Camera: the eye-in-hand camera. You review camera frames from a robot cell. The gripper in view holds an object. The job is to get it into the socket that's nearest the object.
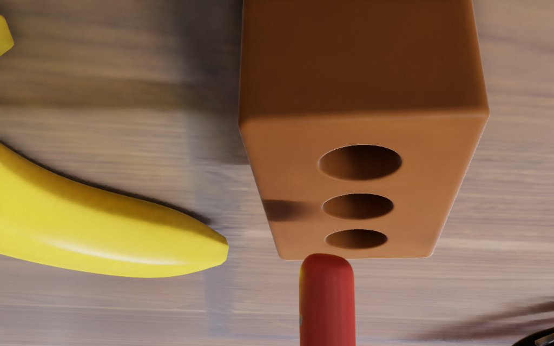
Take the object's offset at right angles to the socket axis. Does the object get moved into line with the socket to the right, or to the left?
right

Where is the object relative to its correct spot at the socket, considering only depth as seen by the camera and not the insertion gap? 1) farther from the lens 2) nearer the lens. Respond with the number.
1

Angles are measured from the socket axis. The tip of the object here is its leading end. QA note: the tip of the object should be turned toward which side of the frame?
Left

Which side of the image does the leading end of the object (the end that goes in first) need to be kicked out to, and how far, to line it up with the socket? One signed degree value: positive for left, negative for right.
5°

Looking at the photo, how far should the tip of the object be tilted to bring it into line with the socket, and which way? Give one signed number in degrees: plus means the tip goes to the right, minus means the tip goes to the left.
-5°
